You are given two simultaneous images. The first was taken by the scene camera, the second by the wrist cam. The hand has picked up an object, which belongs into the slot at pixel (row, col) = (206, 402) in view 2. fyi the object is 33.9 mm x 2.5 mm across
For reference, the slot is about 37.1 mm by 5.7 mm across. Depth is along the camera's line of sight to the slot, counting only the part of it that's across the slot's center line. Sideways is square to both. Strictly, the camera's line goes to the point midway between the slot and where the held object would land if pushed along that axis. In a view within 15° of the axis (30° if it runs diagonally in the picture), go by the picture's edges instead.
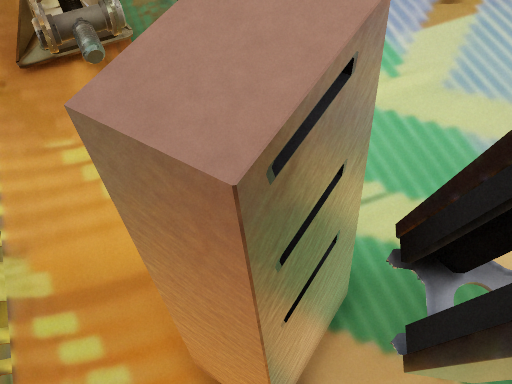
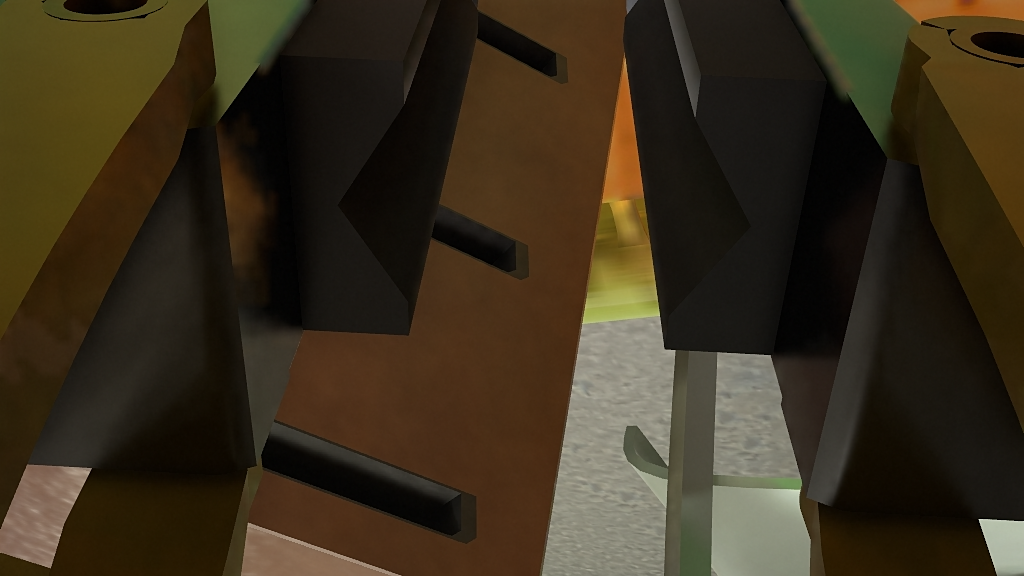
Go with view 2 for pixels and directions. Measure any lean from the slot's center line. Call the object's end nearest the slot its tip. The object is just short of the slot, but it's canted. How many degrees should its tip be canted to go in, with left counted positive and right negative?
+28.9°

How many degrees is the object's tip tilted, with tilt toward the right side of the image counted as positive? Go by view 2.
28.9°

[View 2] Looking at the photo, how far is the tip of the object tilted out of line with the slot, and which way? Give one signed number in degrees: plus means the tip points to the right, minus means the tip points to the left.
28.9°

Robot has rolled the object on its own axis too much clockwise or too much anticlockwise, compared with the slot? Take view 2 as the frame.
anticlockwise

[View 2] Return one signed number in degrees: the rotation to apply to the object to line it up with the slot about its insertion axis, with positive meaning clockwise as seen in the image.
5.3

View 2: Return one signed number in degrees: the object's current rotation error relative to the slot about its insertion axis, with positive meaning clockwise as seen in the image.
-5.3

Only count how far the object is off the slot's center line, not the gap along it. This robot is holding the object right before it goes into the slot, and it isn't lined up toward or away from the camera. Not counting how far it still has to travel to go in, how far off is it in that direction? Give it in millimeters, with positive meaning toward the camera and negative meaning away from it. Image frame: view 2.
-17.5 mm

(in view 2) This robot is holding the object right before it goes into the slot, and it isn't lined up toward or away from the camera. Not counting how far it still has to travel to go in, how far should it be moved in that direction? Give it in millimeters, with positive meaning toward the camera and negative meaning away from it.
+17.5 mm
